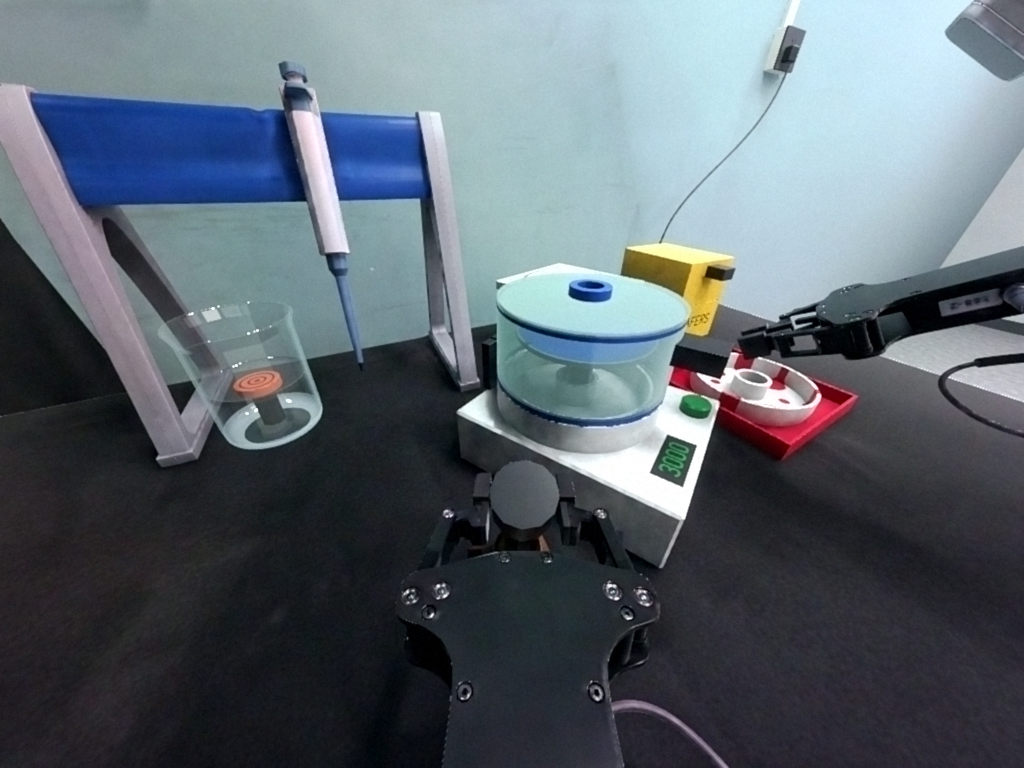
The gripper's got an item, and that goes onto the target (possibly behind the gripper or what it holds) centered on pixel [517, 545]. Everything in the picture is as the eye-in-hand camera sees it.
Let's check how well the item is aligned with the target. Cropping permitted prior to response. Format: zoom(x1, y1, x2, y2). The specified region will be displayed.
zoom(460, 440, 620, 600)
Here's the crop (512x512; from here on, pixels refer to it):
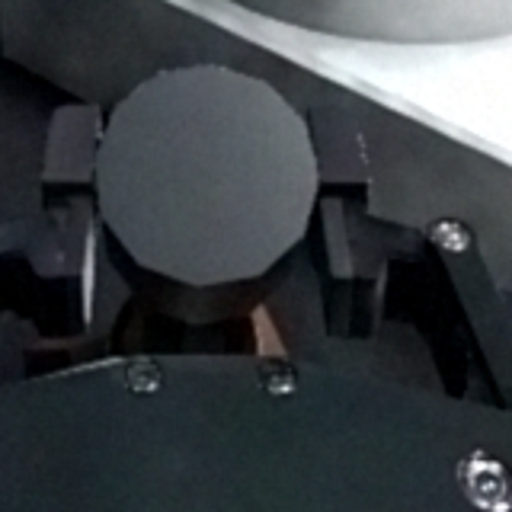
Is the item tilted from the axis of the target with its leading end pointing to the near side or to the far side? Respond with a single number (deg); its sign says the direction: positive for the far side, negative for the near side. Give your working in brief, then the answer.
Leading end at (202, 215)
20 mm back along its center line: (205, 173)
If it were straight, that would be at (206, 133)
The difference has a component of 34.0 px to the near side
At about 5.0 px/mm, that's 34.0 / 5.0 = 6.8 mm
Its tail end leans asin(6.8 / 20) = 20° that way, so its leading end points to the far side
Answer: 20
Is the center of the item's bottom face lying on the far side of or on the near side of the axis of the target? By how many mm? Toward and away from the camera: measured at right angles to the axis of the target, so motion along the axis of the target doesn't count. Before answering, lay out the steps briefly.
Leading end at (202, 215), target at (184, 338)
Gap along the axis ≈ 11.6 mm
Pushed straight on, it lands at (200, 258)
Its miss has a component of 81.0 px to the far side
Scale that way ≈ 5.31 px/mm
Offset = 81.0 / 5.31 = 15.3 mm
Answer: Far side, 15.3 mm
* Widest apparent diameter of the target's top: 150 px
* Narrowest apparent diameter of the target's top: 139 px
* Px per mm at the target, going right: 6.1
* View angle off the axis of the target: 32 degrees
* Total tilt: 20 degrees
